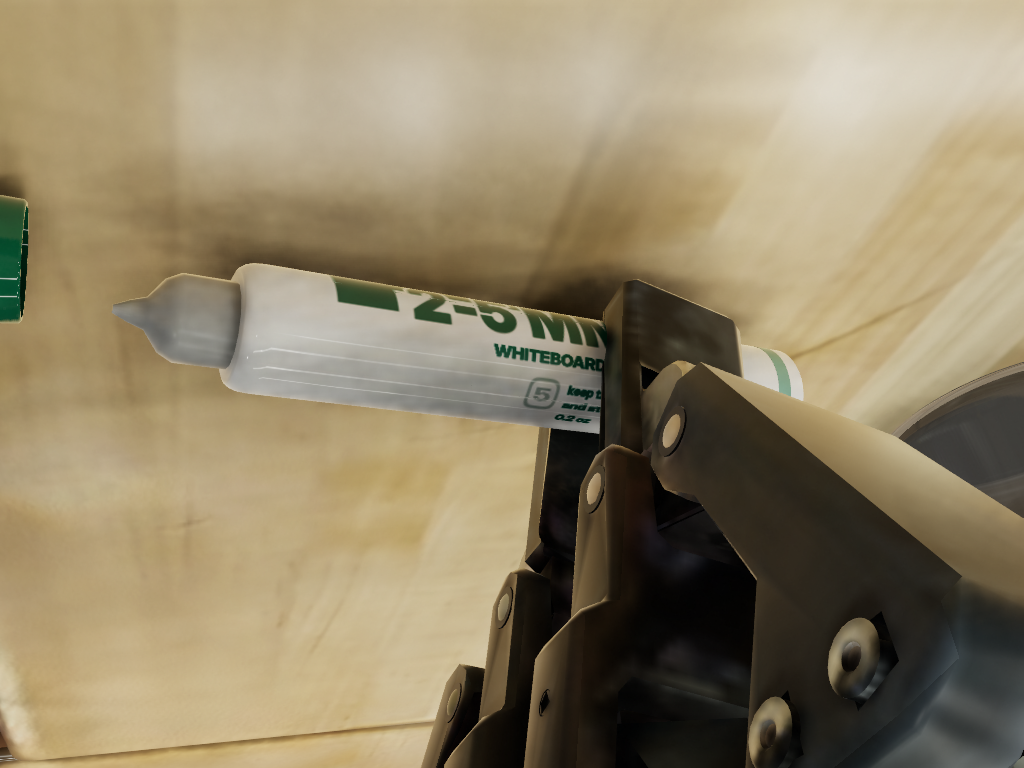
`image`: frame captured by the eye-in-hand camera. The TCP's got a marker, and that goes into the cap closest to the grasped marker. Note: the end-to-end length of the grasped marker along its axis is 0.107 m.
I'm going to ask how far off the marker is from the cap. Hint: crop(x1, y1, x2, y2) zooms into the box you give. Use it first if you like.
crop(0, 40, 530, 570)
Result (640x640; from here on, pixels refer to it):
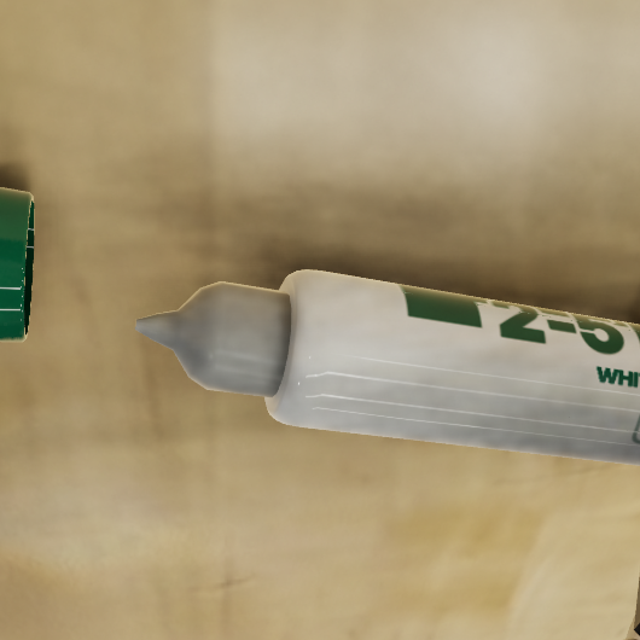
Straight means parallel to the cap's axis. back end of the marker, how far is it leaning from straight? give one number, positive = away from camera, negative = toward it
+4°
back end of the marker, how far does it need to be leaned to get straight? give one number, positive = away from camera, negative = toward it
-4°
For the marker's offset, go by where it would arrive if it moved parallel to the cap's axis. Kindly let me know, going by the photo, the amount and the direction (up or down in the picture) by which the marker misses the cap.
Down, 5.0 mm
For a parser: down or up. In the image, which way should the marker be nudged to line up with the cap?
up
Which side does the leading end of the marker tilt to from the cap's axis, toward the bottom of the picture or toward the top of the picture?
up
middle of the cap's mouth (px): [29, 267]
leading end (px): [135, 324]
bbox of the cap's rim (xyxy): [24, 200, 34, 335]
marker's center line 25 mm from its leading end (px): [366, 356]
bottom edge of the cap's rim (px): [26, 335]
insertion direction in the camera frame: [-0.93, -0.05, -0.37]
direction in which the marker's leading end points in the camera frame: [-0.89, -0.12, -0.44]
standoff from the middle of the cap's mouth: 10.4 mm
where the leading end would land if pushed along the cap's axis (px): [27, 316]
